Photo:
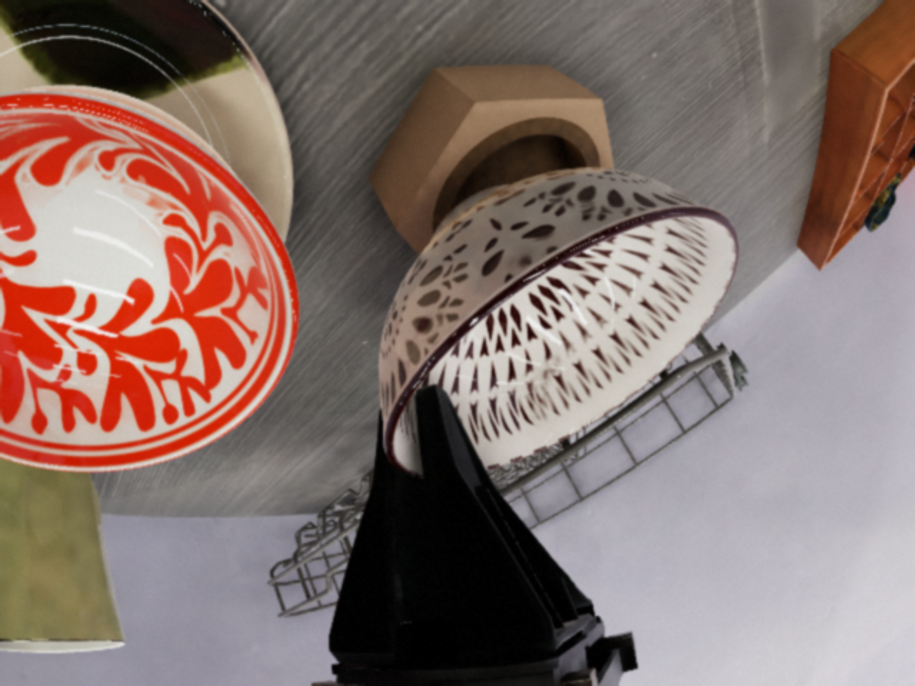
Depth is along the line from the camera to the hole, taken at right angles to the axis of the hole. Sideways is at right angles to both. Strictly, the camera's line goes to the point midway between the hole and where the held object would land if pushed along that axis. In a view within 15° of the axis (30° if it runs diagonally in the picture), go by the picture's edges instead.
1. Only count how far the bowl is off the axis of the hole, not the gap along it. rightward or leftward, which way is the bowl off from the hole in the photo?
leftward
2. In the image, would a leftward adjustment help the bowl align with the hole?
No
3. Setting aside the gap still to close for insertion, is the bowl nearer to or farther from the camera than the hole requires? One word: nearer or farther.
farther
